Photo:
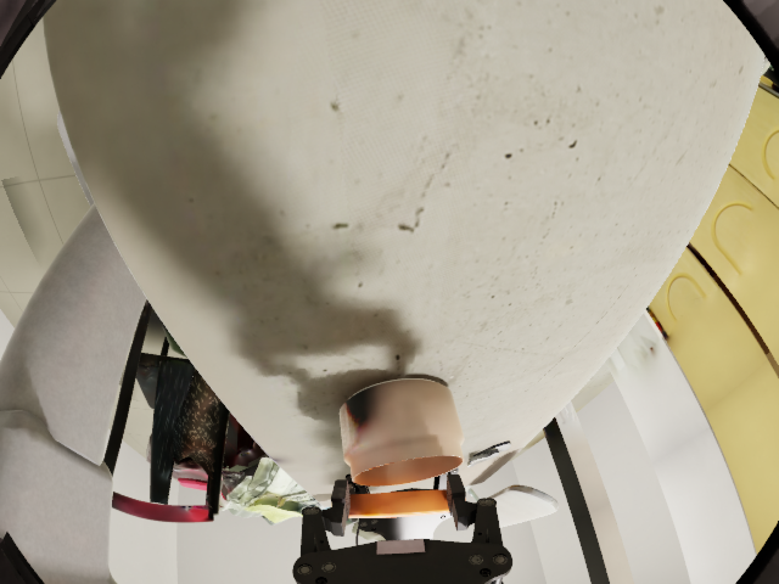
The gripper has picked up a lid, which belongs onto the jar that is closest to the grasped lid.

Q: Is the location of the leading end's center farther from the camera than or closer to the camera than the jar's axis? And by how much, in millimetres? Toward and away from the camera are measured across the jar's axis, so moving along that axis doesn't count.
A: Hard to tell from this view: somewhere between 21.0 mm closer and 3.0 mm closer. A closer look or another angle would help.
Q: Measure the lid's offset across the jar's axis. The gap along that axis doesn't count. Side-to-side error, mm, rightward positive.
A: -10.3 mm
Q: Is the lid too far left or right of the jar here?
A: left
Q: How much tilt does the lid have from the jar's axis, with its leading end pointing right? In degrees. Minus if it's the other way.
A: 6
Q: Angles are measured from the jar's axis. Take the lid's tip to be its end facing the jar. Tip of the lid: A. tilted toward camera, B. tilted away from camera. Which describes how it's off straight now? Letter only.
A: A
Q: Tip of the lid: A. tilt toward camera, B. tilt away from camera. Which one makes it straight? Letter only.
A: B
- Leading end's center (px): [398, 497]
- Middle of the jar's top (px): [408, 472]
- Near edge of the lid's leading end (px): [394, 492]
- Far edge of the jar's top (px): [409, 483]
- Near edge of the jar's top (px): [407, 459]
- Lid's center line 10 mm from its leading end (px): [399, 510]
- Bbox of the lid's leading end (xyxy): [331, 489, 464, 501]
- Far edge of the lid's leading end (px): [400, 500]
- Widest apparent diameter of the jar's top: 114 px
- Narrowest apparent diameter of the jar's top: 24 px
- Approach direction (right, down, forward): [-0.15, -0.72, 0.67]
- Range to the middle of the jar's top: 26.5 cm
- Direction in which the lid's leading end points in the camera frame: [-0.05, -0.79, 0.61]
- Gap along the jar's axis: 18.8 mm
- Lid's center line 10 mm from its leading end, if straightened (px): [400, 510]
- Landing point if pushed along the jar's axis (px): [393, 471]
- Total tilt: 8 deg
